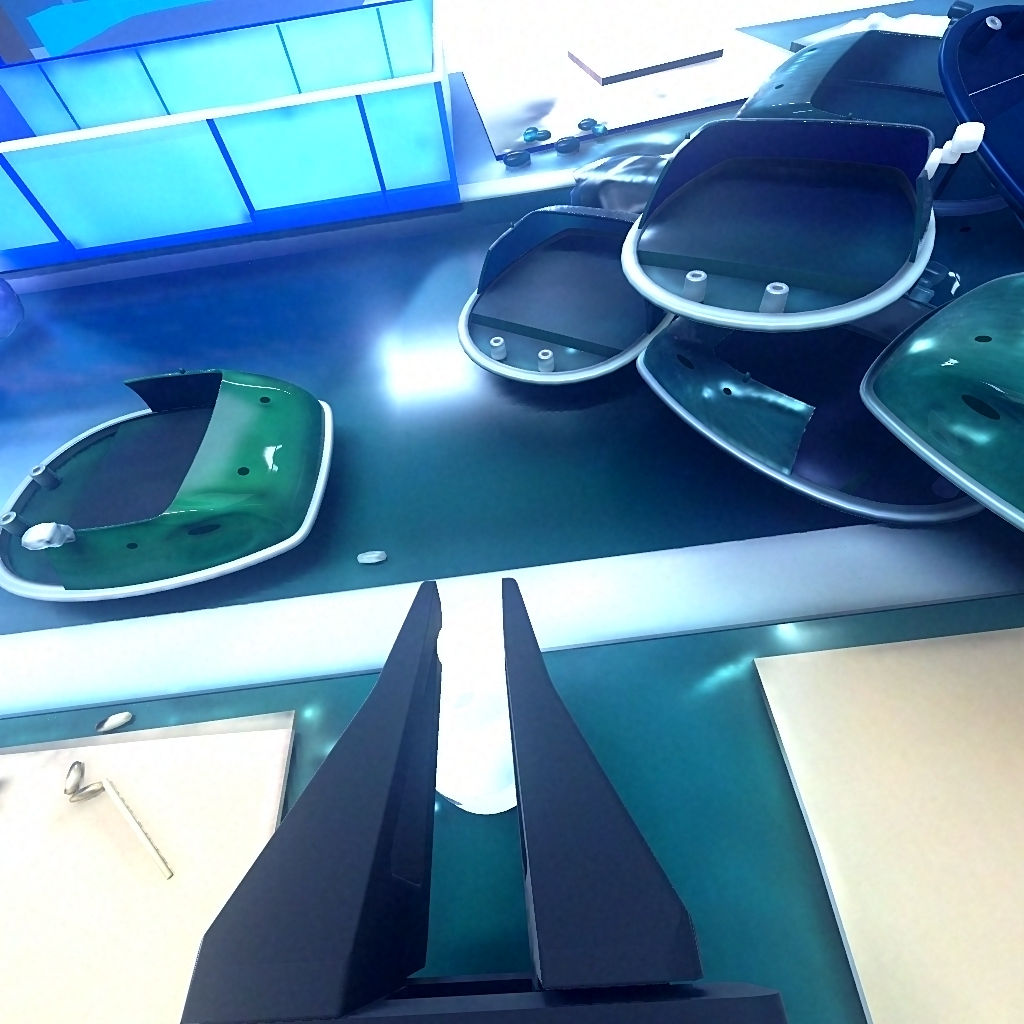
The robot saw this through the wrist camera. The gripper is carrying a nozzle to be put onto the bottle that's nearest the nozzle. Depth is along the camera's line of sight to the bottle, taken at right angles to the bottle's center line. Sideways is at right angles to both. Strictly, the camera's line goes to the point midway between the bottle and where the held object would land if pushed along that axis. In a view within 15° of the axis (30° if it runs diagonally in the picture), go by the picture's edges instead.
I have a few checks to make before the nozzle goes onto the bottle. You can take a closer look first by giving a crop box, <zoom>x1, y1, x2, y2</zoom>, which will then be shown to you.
<zoom>360, 530, 620, 790</zoom>
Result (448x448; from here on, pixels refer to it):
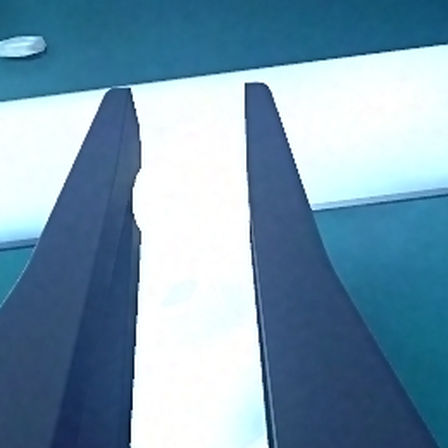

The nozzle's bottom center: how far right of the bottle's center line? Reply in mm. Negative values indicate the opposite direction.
8

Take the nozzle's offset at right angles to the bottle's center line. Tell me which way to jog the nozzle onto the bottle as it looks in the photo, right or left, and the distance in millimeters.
Left, 8 millimeters

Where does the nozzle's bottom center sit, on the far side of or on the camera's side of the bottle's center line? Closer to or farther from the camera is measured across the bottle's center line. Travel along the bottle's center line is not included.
Far side

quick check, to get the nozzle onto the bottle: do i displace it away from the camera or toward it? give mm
toward the camera, 2 mm

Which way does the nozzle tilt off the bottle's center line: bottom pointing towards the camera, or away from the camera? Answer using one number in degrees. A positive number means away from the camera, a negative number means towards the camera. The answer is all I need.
16
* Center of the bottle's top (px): (170, 275)
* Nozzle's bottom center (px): (198, 210)
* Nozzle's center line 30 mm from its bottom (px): (181, 182)
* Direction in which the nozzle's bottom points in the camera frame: [0.01, 0.37, 0.93]
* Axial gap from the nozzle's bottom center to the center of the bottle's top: 12 mm
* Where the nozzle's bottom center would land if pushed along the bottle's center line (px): (209, 238)
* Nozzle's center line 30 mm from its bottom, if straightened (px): (161, 120)
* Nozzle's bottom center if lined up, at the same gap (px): (156, 250)
